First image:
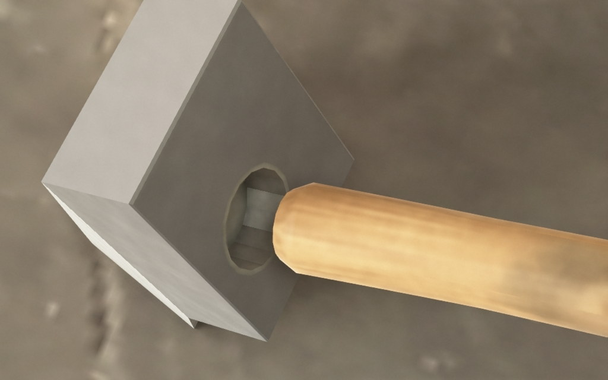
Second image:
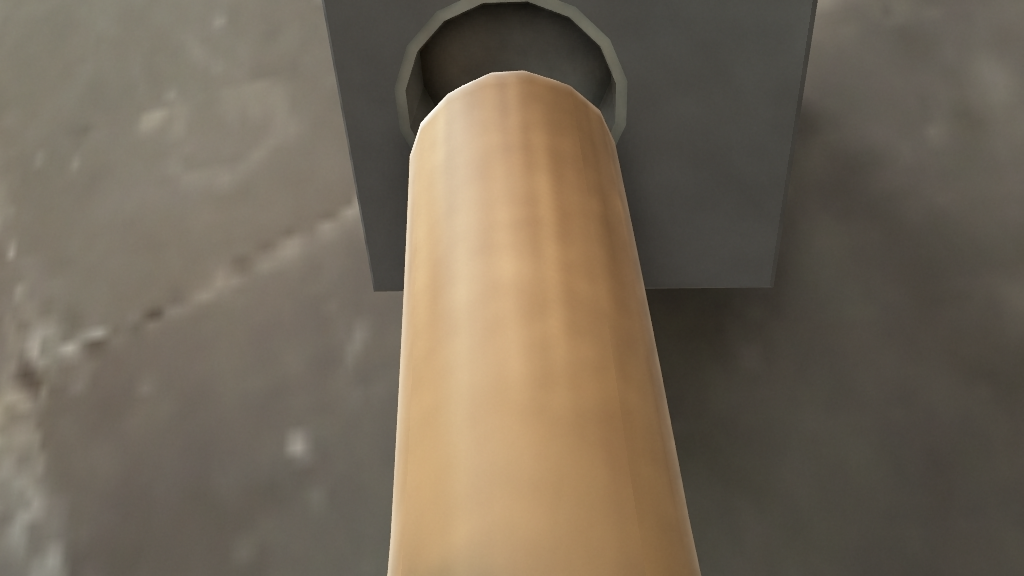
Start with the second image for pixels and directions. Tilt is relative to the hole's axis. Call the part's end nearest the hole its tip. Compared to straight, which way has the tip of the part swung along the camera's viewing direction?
Toward the camera

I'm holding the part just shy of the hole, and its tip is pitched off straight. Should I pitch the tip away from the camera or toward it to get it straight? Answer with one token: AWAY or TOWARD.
AWAY

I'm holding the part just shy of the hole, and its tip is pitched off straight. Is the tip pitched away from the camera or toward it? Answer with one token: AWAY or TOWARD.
TOWARD

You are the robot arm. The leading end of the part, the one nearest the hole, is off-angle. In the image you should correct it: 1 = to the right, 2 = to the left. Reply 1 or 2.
1

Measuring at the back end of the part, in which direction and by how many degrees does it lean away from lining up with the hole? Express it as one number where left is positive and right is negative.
-7.2°
